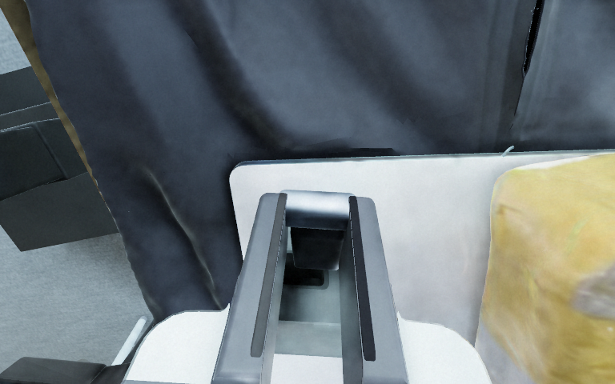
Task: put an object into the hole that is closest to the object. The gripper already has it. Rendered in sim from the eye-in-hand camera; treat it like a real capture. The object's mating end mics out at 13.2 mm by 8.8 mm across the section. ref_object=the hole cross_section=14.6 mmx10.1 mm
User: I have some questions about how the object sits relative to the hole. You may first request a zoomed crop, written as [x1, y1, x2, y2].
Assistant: [240, 140, 400, 300]
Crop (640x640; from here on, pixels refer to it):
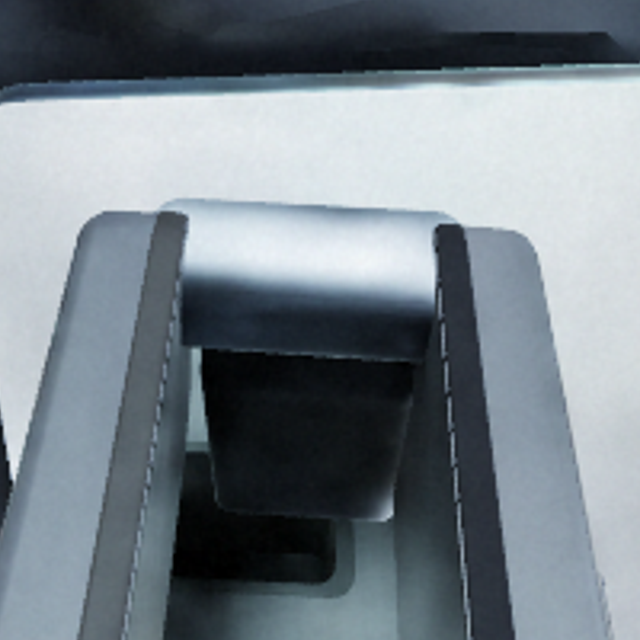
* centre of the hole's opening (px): [234, 514]
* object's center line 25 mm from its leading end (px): [312, 243]
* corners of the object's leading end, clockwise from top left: [223, 418], [393, 428], [394, 530], [211, 519]
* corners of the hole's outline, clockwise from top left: [143, 450], [336, 457], [335, 585], [123, 575]
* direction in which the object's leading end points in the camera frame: [0.01, 0.70, 0.71]
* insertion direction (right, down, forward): [0.01, 0.72, 0.69]
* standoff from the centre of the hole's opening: 0 mm
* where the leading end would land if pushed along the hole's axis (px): [305, 473]

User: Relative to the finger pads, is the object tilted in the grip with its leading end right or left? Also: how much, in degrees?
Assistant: right, 3°

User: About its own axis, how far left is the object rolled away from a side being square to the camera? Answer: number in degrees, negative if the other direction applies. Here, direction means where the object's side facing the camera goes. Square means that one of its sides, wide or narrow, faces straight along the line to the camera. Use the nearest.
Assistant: +1

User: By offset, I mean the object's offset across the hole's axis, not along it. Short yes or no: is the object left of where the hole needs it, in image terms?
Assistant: No

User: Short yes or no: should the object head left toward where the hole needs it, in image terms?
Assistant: Yes

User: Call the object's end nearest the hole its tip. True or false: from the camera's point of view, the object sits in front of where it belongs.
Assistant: False

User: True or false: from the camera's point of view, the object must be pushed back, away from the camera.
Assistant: False

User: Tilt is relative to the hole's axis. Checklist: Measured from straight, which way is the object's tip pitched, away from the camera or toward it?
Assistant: The tip is pitched 2° away from the camera.

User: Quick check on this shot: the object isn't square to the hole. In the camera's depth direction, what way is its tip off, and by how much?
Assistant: Away from the camera, 2°

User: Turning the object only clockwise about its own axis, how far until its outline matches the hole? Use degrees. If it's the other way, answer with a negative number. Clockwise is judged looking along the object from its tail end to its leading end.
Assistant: -1
